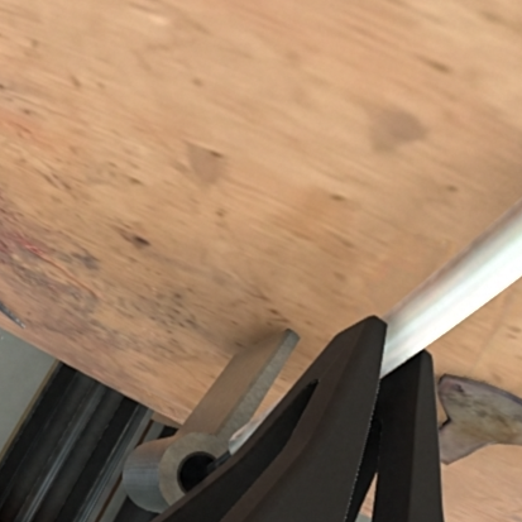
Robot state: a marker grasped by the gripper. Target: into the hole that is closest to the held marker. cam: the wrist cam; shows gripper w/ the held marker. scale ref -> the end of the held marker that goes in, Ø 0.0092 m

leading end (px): [212, 471]
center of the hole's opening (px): [200, 475]
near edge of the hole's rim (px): [179, 476]
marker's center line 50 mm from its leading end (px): [309, 401]
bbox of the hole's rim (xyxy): [179, 454, 220, 497]
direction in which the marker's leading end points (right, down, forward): [-0.42, 0.48, 0.77]
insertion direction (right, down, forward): [-0.34, 0.22, 0.92]
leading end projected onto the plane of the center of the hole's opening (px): [209, 471]

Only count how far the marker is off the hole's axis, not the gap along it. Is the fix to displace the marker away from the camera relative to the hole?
No

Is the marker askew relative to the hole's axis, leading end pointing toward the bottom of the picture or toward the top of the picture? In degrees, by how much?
down, 17°

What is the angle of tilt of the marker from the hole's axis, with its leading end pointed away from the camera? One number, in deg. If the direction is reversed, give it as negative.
-7

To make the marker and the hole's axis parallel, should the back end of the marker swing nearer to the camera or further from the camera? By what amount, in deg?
nearer, 7°
